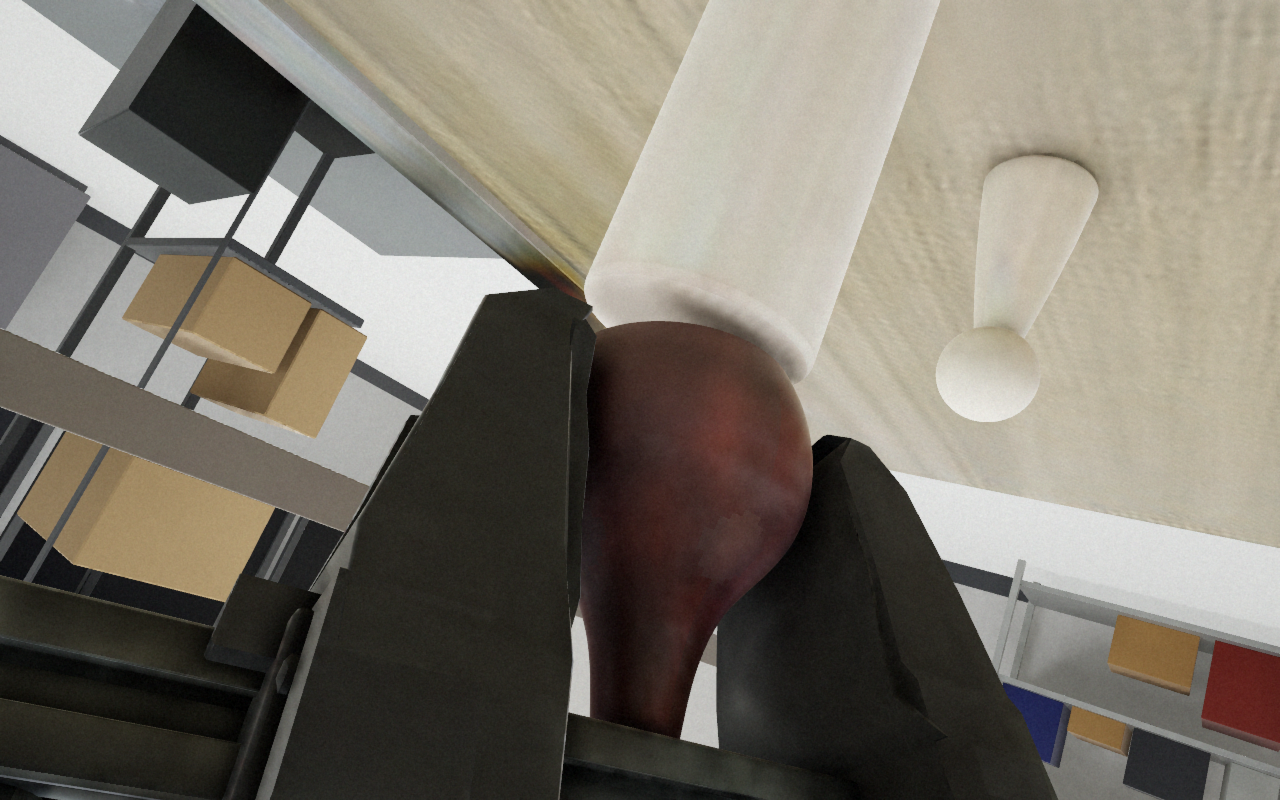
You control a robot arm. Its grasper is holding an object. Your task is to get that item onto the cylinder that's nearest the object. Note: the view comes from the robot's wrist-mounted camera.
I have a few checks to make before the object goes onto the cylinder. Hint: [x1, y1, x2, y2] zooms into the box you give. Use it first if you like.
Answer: [250, 80, 970, 800]
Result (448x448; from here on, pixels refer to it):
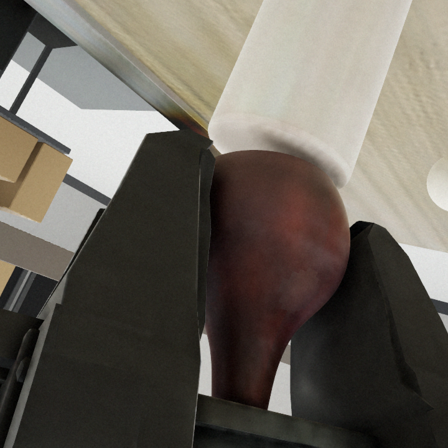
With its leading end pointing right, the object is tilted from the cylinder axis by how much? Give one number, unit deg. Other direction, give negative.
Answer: -12
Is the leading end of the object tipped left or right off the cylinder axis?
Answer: Left
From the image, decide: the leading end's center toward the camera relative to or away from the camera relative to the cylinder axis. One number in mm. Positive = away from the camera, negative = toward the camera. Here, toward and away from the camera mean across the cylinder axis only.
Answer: -0.3
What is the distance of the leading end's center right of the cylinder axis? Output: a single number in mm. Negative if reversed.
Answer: +0.3
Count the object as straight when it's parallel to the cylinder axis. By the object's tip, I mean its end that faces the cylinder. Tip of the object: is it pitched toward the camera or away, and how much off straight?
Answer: Away, 18°
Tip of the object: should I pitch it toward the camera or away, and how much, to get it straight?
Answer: Toward, 18°
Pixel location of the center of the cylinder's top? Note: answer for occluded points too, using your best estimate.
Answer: [275, 161]
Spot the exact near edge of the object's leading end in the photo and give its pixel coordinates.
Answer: [275, 149]
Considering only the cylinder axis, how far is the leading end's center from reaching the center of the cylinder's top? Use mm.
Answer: 7.3 mm
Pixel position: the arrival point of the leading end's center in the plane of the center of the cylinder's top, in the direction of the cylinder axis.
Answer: [276, 161]
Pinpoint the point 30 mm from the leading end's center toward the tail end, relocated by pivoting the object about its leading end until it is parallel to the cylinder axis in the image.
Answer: [203, 348]
